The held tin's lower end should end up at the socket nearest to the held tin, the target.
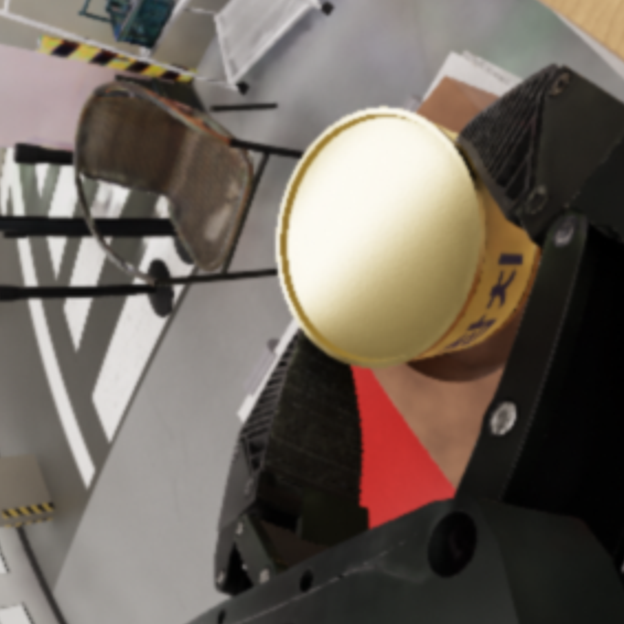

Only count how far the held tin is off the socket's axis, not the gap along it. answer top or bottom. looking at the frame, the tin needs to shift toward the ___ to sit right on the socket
bottom
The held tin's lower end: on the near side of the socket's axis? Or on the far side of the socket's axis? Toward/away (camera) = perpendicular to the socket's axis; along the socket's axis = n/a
Near side
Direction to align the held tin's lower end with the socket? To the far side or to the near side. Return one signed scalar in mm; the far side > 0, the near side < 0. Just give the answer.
9.6
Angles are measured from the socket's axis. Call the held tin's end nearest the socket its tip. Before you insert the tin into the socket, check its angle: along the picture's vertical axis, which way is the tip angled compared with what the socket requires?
Down
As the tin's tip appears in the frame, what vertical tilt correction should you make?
Tip tilted up
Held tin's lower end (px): [438, 243]
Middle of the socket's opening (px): [442, 285]
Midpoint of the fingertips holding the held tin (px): [397, 216]
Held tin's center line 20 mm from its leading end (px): [403, 240]
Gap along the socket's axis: 11.7 mm
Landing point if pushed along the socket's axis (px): [455, 241]
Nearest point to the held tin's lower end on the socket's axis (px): [424, 290]
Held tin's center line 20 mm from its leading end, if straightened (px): [403, 248]
